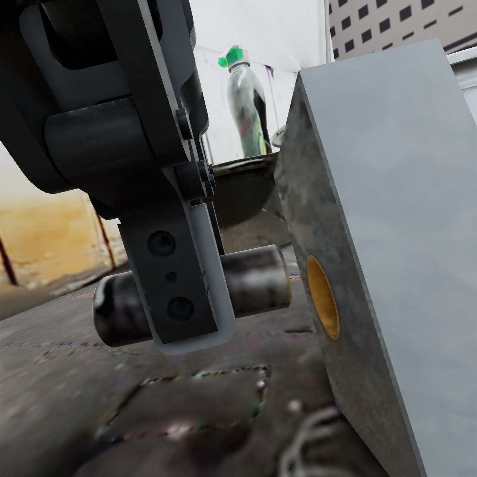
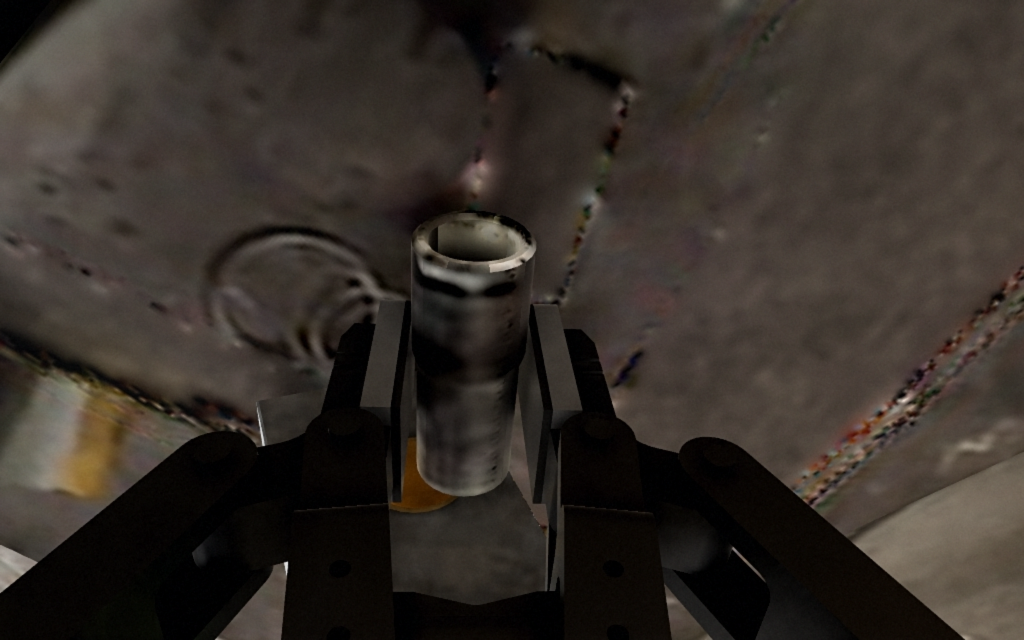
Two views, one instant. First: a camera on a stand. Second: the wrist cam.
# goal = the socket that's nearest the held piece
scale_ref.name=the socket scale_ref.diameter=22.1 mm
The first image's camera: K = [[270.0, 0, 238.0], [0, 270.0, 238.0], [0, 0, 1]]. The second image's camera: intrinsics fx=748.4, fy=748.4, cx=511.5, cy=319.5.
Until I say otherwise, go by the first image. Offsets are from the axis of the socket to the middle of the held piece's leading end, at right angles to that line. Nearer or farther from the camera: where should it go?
nearer
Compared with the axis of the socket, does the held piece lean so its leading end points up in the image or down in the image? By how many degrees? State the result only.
Down, 1.4 deg
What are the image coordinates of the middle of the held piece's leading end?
(284, 274)
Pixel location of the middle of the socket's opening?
(320, 296)
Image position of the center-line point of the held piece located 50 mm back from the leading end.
(135, 305)
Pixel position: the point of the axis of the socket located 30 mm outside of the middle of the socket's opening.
(221, 319)
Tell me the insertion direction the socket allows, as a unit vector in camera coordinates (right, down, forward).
[0.97, -0.23, 0.01]
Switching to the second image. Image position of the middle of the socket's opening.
(416, 472)
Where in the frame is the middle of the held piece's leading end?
(463, 465)
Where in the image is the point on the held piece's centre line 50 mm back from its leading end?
(472, 275)
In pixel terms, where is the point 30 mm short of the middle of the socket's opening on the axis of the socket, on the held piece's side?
(416, 371)
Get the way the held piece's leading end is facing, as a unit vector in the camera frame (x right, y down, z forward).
[-0.07, 0.82, 0.56]
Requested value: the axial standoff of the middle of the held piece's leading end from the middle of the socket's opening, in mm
8 mm
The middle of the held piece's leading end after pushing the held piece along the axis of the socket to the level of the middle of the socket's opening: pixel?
(462, 489)
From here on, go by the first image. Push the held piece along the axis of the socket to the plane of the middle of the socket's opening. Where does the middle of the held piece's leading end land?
(306, 269)
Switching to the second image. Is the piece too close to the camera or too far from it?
Too close
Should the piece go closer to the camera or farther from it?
Farther
